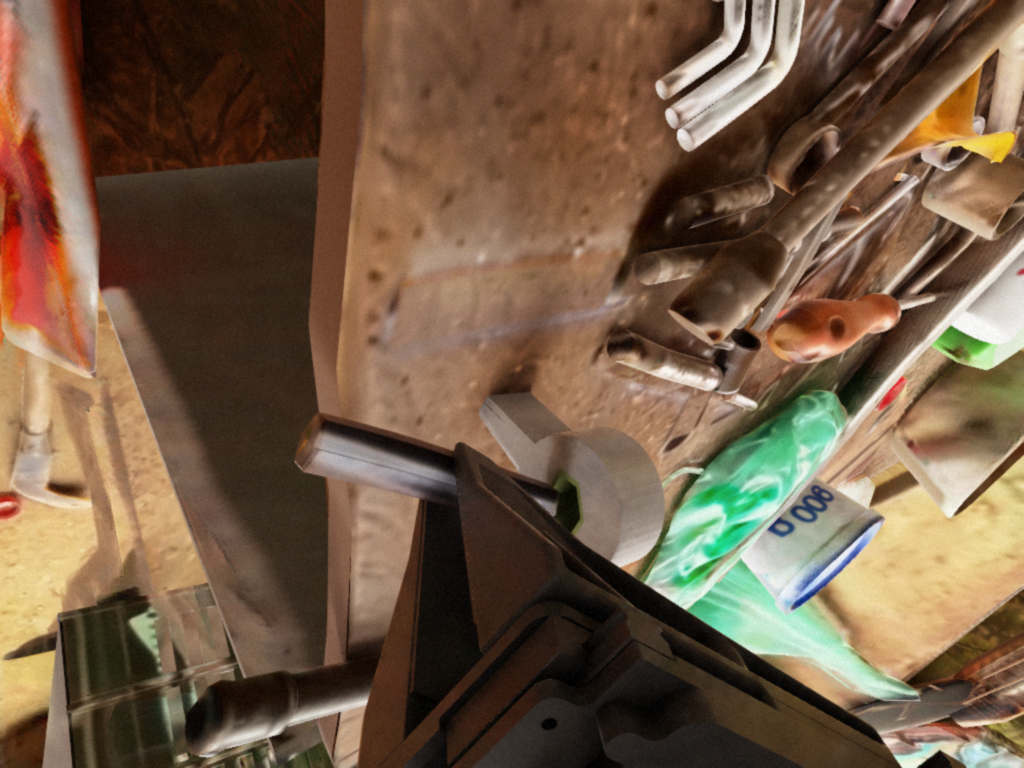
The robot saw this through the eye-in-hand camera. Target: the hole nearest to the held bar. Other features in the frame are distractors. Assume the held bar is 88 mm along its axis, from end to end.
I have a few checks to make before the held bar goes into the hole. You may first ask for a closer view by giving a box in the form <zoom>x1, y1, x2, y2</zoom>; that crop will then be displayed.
<zoom>510, 450, 630, 570</zoom>
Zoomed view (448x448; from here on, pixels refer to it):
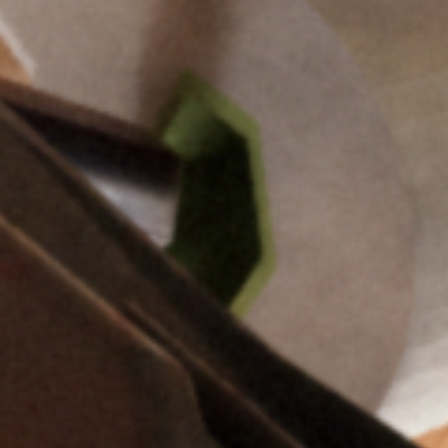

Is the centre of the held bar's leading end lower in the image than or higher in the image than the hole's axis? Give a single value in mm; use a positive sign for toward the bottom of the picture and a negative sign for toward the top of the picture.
-1.3

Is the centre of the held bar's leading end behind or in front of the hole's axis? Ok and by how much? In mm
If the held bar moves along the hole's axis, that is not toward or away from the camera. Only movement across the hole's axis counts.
behind, 4.9 mm

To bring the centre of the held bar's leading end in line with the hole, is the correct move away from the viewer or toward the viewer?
toward

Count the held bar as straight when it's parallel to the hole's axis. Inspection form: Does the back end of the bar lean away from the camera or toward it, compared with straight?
The back end leans 10.0° toward the camera.

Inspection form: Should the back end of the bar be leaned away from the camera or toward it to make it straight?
The back end should be leaned 10.0° away from the camera.

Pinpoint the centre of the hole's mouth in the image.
x=202, y=211

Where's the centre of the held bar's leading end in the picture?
x=141, y=212

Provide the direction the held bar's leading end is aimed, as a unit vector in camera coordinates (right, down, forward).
[0.68, 0.30, 0.67]

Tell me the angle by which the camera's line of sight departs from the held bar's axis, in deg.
41.1 deg

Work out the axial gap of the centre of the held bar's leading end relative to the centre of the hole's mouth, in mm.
2.5 mm

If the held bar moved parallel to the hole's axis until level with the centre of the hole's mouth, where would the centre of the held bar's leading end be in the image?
x=161, y=207

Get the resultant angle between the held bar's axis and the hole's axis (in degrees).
21.5 deg
